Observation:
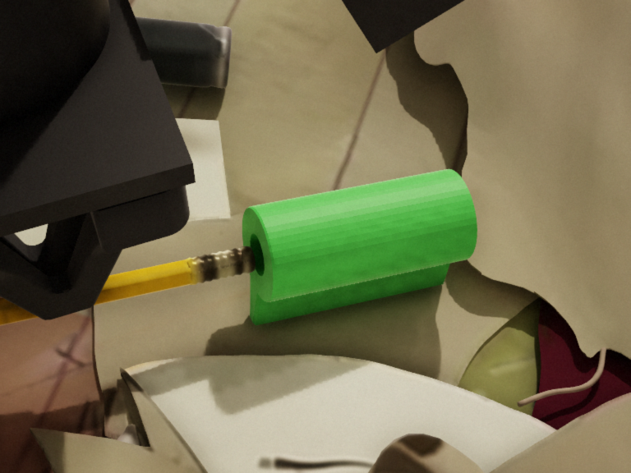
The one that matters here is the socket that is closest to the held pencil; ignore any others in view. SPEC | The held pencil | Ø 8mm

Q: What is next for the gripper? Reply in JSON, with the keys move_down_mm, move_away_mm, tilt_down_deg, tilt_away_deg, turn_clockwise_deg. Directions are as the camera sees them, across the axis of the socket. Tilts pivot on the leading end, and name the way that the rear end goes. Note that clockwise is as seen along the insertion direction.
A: {"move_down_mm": -0.8, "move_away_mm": -1.3, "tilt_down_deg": -1, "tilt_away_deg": 0, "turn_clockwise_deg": 0}
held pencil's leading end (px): [251, 258]
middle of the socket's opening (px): [257, 254]
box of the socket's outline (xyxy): [250, 233, 264, 276]
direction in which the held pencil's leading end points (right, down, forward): [0.93, -0.20, 0.31]
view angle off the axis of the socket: 75 deg
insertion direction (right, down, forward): [0.93, -0.19, 0.31]
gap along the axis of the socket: 1 mm
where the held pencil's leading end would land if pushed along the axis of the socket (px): [256, 257]
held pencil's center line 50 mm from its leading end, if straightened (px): [78, 293]
